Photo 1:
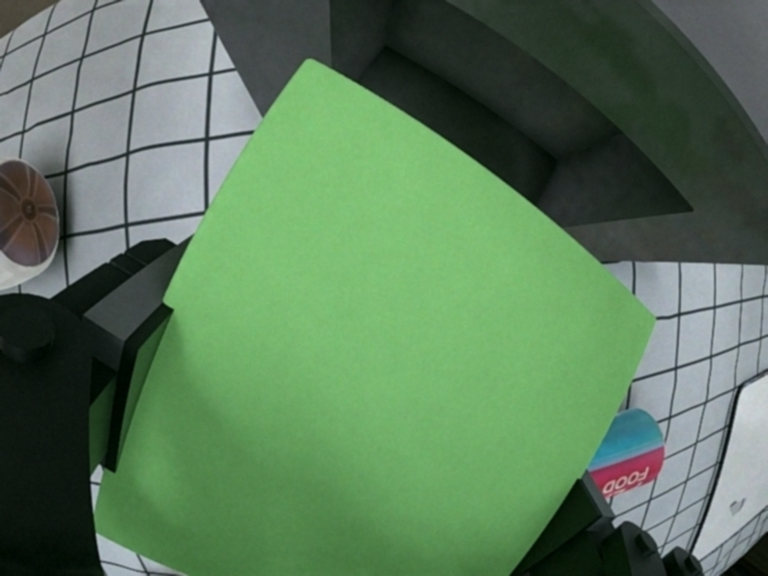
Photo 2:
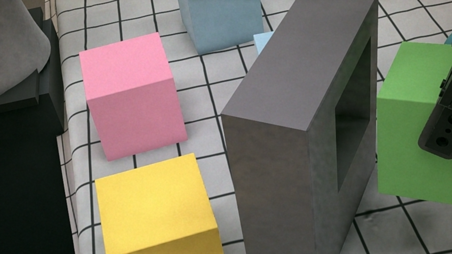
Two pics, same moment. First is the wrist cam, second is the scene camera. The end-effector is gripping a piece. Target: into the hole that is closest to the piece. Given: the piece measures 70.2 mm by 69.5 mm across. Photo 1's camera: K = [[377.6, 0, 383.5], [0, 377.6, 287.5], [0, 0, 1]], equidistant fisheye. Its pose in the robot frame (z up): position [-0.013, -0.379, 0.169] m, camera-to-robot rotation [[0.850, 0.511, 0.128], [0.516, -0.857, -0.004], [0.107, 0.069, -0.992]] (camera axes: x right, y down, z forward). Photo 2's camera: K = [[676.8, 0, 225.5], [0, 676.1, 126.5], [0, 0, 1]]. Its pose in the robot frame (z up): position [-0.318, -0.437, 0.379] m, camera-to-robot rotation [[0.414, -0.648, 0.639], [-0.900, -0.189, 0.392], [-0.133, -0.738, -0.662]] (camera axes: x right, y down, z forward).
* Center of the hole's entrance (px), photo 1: (466,136)
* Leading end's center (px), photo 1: (438,224)
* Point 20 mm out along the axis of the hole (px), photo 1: (423,207)
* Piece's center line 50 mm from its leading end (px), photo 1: (329,427)
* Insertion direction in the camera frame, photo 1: [0.52, -0.86, 0.00]
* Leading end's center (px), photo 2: (390,115)
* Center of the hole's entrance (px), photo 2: (354,115)
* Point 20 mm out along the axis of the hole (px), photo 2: (385,120)
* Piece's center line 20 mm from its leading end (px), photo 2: (422,119)
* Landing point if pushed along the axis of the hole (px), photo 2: (356,109)
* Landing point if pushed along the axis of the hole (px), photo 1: (484,147)
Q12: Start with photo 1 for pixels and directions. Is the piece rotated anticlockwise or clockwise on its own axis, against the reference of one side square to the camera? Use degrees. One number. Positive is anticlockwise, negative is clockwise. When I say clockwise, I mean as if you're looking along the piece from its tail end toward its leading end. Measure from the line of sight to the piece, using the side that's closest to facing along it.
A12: -18
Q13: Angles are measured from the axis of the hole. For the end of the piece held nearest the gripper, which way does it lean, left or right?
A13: right
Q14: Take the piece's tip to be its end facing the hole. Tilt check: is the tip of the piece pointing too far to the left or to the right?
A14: left
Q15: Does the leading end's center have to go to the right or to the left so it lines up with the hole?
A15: Left
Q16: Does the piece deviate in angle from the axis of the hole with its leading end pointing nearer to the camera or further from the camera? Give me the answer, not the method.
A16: Further
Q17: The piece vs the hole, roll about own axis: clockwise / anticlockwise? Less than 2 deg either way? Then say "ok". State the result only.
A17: Clockwise
